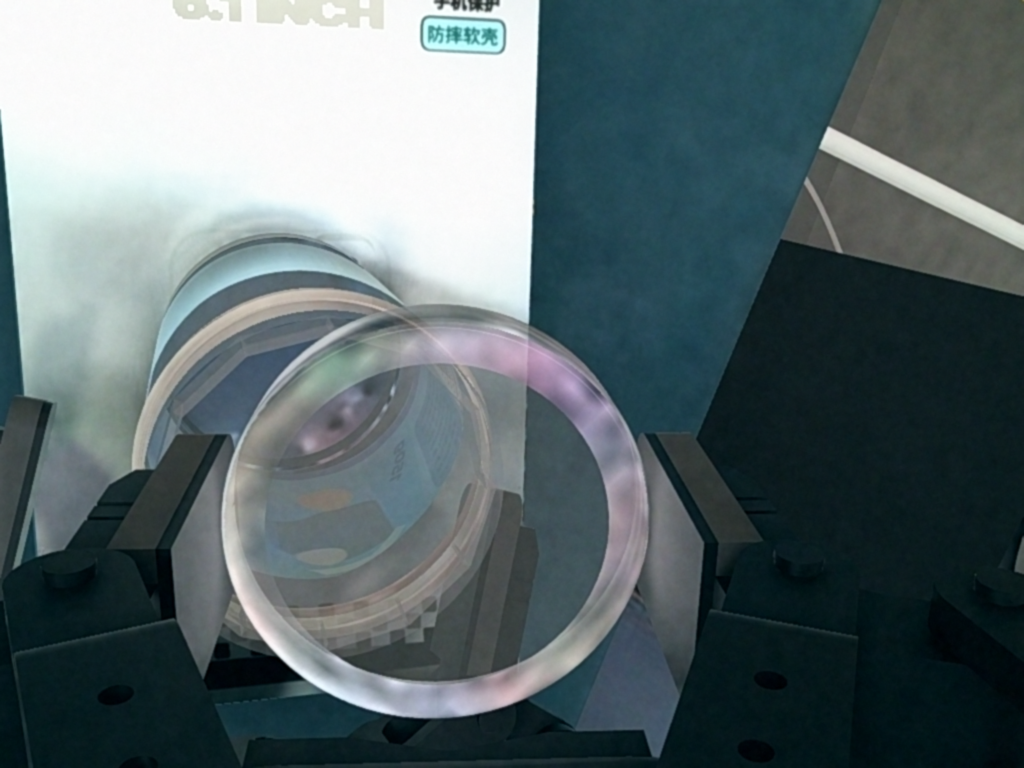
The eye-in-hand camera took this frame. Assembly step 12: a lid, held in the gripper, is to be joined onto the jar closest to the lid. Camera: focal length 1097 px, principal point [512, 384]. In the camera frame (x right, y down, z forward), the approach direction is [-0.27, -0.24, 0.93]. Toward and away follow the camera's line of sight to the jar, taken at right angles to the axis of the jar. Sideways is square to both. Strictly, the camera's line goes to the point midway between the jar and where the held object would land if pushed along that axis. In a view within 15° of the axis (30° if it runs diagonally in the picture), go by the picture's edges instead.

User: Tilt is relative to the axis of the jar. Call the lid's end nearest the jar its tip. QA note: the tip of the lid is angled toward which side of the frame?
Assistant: Right
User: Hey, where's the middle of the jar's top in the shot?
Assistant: [328, 490]
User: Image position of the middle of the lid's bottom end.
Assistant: [438, 501]
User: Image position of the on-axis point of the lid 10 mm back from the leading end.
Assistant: [439, 528]
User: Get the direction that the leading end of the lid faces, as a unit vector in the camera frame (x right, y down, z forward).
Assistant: [-0.09, -0.25, 0.96]
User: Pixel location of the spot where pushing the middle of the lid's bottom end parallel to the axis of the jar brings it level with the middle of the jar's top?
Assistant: [424, 478]
